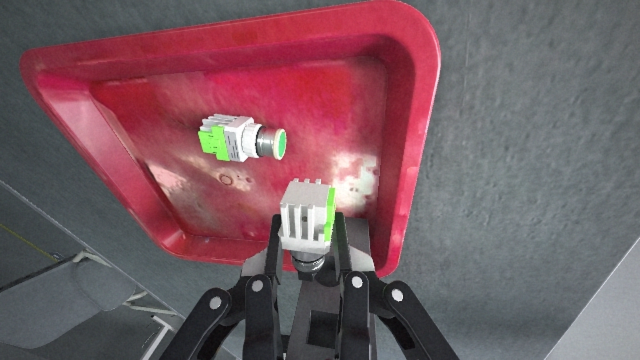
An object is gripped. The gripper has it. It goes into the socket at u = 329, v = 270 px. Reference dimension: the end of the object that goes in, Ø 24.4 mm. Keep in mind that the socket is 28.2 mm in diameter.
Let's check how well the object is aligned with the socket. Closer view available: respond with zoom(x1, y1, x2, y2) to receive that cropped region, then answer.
zoom(230, 160, 420, 350)
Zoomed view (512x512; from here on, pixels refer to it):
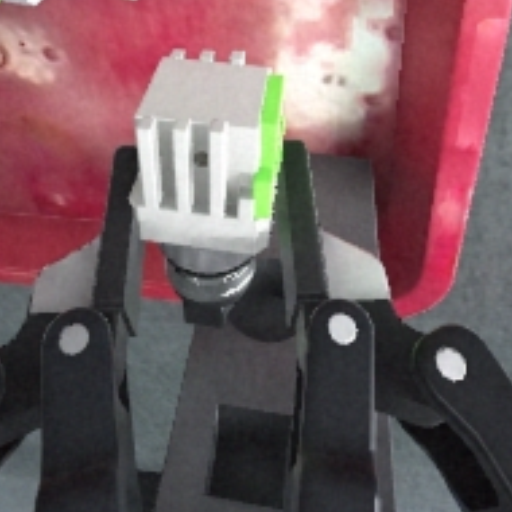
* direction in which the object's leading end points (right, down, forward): [-0.03, 0.84, 0.54]
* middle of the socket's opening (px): (267, 297)
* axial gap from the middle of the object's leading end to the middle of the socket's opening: 16.1 mm
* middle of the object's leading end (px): (210, 292)
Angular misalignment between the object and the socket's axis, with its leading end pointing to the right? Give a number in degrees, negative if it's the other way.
0
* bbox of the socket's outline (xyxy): [222, 257, 312, 342]
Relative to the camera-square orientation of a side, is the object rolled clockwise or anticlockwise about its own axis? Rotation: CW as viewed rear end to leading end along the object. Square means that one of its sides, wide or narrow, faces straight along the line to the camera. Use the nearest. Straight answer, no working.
clockwise
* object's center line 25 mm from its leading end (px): (210, 233)
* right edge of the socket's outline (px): (312, 299)
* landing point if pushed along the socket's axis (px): (210, 322)
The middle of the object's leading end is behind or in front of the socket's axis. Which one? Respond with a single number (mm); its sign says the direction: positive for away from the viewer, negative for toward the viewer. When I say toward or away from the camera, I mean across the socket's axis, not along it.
-9.2
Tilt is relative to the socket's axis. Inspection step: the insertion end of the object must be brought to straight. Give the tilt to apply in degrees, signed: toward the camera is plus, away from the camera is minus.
-2°
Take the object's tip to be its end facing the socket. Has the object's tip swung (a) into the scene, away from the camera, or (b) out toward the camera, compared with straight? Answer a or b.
b
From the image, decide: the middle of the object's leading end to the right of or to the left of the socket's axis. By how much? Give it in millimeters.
16.9 mm left
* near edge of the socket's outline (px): (267, 342)
